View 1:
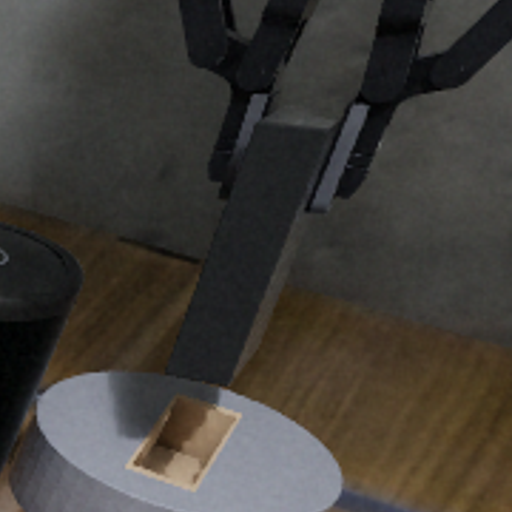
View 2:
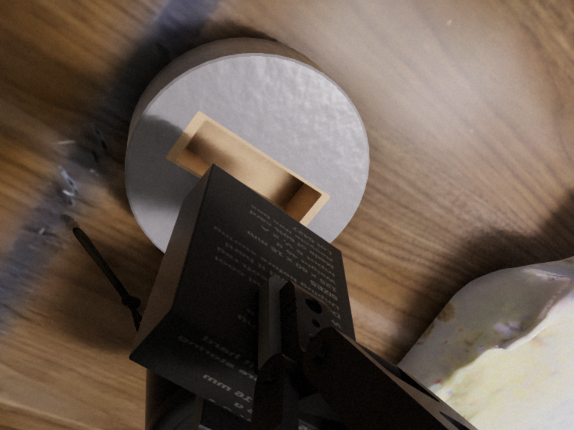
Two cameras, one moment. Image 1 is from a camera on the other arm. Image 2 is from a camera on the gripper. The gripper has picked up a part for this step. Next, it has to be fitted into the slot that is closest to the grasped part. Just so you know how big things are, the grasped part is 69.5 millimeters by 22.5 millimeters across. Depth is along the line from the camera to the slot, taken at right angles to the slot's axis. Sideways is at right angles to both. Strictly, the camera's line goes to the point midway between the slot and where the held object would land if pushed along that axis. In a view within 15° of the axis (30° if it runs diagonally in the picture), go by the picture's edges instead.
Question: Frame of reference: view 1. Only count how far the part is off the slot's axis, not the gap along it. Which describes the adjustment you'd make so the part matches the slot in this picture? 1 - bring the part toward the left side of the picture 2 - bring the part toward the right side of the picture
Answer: 2
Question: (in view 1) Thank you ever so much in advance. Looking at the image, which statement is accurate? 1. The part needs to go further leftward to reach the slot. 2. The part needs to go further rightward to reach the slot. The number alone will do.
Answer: 2
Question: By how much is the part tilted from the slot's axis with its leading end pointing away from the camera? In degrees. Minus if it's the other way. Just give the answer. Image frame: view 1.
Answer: -10
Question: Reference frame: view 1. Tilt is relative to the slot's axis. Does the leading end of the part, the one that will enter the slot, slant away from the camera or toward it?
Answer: toward
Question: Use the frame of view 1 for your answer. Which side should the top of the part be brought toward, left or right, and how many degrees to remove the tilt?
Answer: Right, 7°
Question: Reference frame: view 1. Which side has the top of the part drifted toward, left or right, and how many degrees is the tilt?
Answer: Left, 7°
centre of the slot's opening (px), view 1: (185, 440)
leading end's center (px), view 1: (212, 361)
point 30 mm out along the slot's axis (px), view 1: (219, 376)
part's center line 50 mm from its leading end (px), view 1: (260, 234)
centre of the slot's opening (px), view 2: (252, 178)
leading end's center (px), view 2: (264, 226)
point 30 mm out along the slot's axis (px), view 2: (263, 207)
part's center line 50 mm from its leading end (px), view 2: (259, 299)
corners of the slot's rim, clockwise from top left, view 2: (205, 118), (322, 194), (293, 229), (175, 160)
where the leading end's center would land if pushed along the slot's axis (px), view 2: (252, 189)
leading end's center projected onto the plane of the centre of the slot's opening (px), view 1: (171, 439)
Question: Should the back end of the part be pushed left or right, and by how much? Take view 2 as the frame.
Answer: Right, 11°
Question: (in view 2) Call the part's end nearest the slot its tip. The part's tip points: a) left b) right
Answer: b
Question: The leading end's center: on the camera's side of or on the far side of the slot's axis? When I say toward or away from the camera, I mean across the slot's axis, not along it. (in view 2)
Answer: far side
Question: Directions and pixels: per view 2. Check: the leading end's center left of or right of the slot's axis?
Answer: left
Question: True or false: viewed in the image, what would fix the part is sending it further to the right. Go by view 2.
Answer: True
